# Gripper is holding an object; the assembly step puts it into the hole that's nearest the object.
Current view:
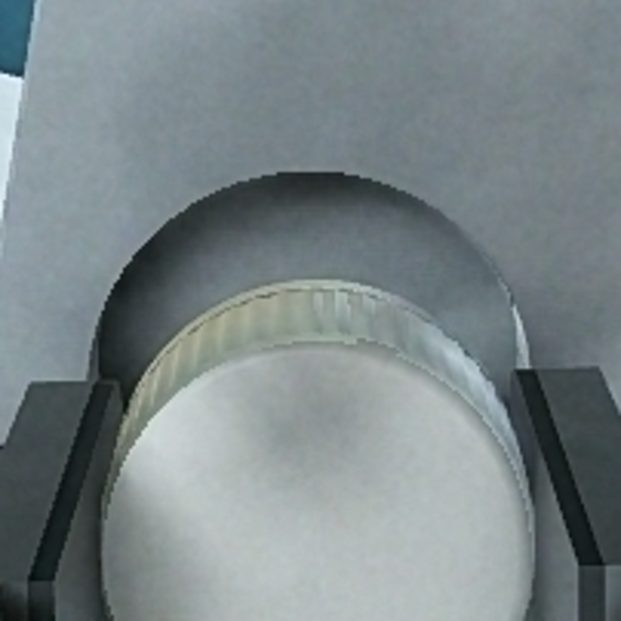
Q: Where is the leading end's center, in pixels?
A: x=316, y=480
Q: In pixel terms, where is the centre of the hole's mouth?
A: x=309, y=390
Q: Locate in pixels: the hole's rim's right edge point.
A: x=531, y=382
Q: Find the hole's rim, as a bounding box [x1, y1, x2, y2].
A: [87, 171, 530, 607]
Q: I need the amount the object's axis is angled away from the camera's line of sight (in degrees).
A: 19
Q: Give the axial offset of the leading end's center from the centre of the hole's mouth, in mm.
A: 12.3
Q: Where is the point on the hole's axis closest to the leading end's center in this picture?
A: x=311, y=440
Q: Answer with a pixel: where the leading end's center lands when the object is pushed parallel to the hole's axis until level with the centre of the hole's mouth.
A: x=314, y=427
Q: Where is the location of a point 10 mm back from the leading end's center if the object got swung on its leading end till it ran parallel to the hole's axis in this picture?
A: x=318, y=529
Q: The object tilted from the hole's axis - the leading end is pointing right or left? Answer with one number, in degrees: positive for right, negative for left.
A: 0
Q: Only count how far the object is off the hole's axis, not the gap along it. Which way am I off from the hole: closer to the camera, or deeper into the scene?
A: Deeper into the scene.
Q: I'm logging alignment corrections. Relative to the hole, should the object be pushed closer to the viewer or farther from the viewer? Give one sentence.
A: It should be pushed closer to the viewer.
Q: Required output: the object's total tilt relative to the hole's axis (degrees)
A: 2
